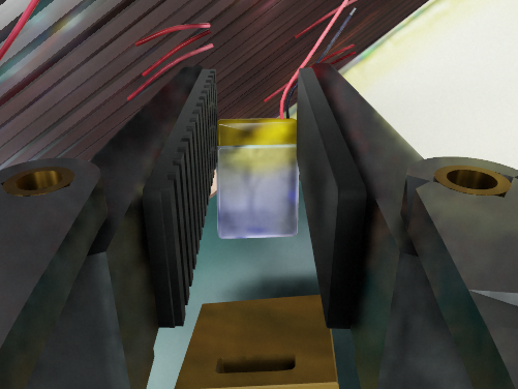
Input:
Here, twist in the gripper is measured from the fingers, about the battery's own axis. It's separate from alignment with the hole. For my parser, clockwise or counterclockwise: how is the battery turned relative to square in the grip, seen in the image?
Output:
counterclockwise
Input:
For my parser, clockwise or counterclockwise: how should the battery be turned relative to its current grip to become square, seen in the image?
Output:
clockwise
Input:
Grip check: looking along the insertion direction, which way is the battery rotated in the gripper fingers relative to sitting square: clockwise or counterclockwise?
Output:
Counterclockwise
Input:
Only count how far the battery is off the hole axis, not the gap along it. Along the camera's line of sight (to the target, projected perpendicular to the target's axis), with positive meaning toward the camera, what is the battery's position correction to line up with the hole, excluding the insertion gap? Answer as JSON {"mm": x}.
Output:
{"mm": 3.8}
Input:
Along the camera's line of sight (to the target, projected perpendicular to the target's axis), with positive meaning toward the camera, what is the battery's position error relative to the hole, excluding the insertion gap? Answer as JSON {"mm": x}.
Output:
{"mm": -3.8}
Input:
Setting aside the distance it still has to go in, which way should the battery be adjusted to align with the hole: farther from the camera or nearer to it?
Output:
Nearer
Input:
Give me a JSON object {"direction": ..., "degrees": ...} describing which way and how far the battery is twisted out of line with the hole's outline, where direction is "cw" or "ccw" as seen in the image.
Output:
{"direction": "ccw", "degrees": 11}
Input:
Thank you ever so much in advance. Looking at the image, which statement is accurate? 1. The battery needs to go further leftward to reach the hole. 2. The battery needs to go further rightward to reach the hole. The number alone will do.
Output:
1
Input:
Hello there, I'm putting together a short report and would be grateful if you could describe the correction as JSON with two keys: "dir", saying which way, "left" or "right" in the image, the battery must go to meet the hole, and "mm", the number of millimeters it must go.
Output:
{"dir": "left", "mm": 5.9}
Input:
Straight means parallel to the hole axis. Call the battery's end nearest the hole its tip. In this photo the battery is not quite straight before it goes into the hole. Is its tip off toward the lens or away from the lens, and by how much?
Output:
Toward the lens, 4°
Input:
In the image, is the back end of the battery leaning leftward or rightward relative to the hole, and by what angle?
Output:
Rightward, 8°
